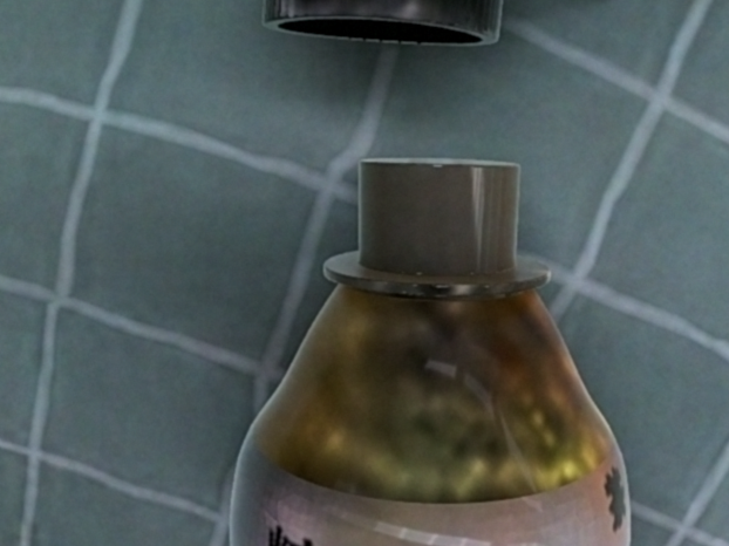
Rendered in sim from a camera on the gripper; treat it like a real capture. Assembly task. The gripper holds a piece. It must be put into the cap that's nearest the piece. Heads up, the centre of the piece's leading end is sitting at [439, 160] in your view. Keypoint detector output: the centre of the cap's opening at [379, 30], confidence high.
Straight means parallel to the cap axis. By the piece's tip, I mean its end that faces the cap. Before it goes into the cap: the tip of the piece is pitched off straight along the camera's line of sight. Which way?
Away from the lens

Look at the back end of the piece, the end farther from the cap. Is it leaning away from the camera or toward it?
Toward it

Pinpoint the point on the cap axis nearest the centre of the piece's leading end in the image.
[370, 154]

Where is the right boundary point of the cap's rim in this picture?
[483, 40]

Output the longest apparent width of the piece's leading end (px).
161

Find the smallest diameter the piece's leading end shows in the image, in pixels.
6

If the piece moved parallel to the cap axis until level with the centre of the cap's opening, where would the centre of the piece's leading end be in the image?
[451, 35]

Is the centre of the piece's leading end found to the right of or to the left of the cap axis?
Right

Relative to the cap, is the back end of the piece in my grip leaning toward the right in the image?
Yes
